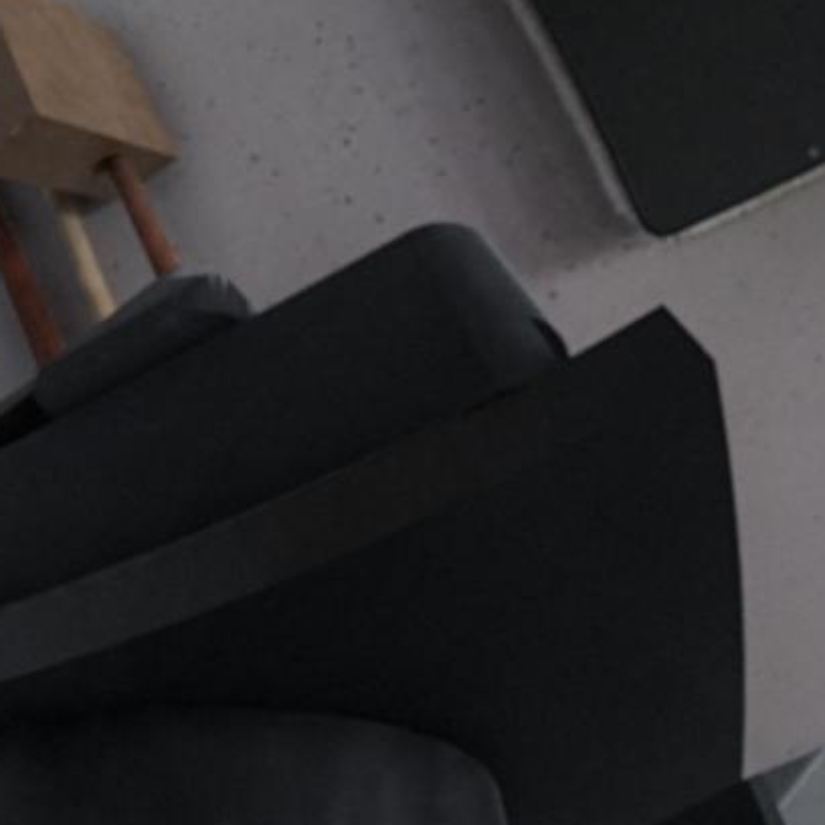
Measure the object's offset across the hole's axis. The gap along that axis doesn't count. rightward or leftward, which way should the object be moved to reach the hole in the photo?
leftward

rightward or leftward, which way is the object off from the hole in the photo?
rightward

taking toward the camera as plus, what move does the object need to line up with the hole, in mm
-1.7 mm

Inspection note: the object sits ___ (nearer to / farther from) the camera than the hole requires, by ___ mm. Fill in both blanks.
Nearer to, 1.7 mm
